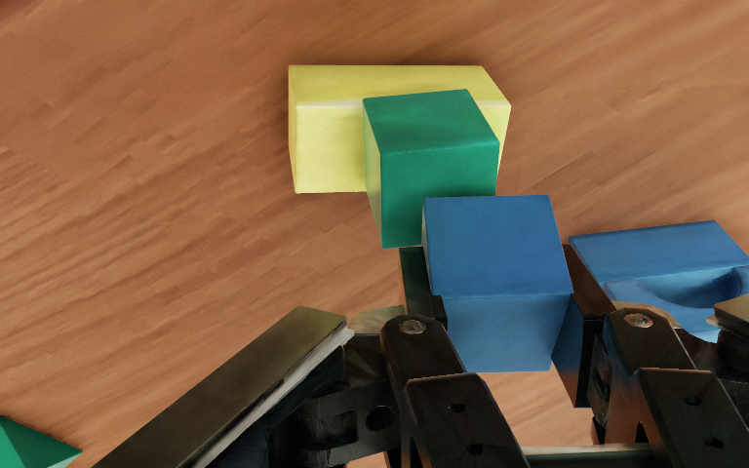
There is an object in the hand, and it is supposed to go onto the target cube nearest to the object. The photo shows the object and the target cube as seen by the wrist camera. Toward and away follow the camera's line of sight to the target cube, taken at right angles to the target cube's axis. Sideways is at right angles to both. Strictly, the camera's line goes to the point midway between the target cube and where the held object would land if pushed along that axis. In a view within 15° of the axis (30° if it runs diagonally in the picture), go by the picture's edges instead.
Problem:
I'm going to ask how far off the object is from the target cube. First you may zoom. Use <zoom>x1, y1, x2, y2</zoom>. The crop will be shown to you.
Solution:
<zoom>280, 80, 560, 360</zoom>
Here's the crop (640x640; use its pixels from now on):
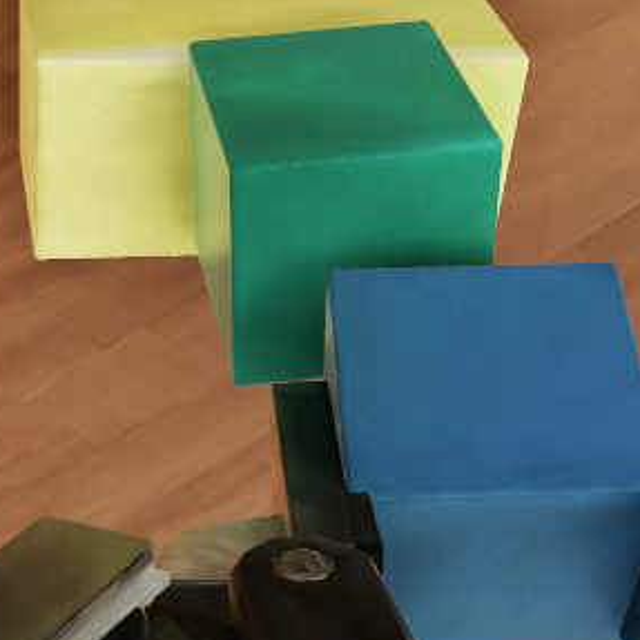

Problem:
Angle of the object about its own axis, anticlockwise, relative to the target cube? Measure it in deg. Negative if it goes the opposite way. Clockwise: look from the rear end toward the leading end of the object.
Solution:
0.8

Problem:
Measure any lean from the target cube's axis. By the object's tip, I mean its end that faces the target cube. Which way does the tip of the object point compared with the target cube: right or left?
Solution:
Right

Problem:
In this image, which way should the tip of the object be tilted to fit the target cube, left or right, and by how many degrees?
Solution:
Left, 11.7 degrees

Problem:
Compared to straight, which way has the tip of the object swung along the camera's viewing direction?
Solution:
Toward the camera

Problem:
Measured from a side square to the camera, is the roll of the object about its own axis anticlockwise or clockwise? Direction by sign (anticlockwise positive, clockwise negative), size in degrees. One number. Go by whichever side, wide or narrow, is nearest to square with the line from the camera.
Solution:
-11.3

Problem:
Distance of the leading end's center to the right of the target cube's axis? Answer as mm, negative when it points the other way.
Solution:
5.1

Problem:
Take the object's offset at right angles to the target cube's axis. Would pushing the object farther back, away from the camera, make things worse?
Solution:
Yes

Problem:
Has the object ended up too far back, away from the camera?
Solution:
Yes

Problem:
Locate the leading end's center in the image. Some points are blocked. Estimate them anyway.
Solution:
(458, 362)

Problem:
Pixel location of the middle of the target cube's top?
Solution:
(365, 271)

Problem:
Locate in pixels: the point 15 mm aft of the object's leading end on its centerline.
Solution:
(476, 473)

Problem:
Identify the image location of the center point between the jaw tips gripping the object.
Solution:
(461, 462)

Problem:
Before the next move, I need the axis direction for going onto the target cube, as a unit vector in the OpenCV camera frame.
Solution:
[-0.16, -0.59, 0.79]

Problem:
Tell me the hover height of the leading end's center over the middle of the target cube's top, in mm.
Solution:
9.2
